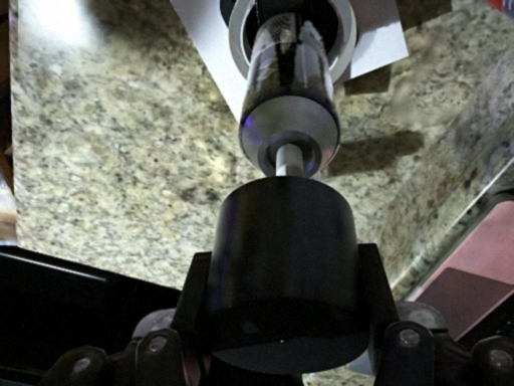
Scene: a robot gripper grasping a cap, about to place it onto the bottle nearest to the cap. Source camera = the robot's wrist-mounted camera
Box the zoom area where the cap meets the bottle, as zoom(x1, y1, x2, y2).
zoom(180, 130, 420, 370)
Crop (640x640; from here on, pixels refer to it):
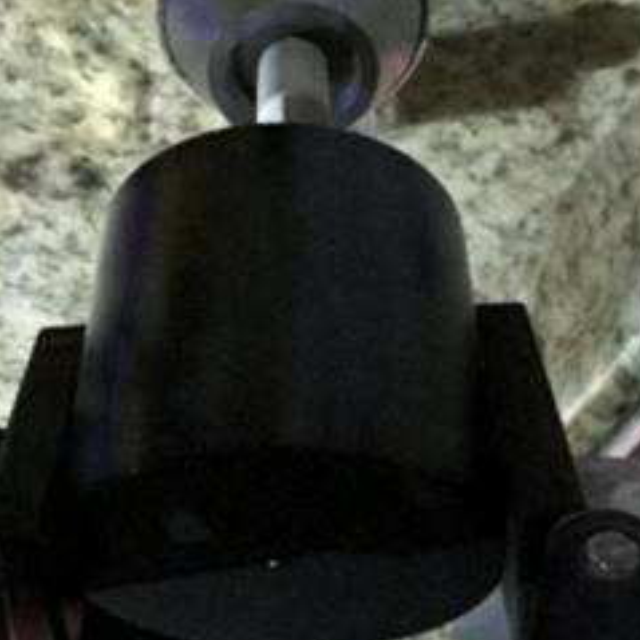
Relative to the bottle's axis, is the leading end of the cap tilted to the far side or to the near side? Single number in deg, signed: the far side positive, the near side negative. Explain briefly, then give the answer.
Leading end at (280, 252)
30 mm back along its center line: (280, 438)
If it were straight, that would be at (278, 422)
The difference has a component of 17.9 px to the far side
At about 5.13 px/mm, that's 17.9 / 5.13 = 3.5 mm
Its rear end leans asin(3.5 / 30) = 7° that way, so its leading end points to the near side
Final answer: -7
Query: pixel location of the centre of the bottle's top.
(292, 124)
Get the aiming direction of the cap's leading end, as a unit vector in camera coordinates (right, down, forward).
[0.05, -0.71, 0.70]
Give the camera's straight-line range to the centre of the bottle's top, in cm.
18.3 cm
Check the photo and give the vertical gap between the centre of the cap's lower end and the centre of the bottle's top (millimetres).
31.2
